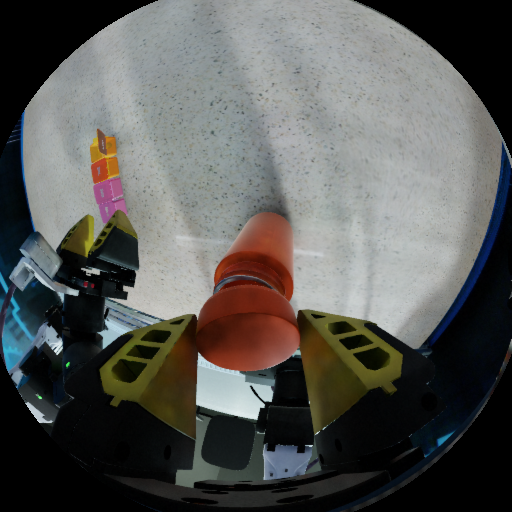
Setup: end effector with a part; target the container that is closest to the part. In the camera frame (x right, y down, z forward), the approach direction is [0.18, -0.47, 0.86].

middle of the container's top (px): (246, 306)
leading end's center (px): (246, 320)
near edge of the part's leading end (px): (257, 285)
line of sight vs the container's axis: 46°
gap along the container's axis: 9 mm
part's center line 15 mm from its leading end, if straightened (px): (240, 342)
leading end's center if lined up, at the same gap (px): (243, 317)
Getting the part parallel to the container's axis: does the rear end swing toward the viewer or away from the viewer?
away
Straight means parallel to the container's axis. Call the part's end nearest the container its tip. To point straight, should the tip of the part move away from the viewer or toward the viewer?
toward
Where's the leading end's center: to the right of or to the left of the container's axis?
right
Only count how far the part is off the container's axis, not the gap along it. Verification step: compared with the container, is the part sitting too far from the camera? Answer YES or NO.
YES
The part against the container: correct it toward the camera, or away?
toward the camera
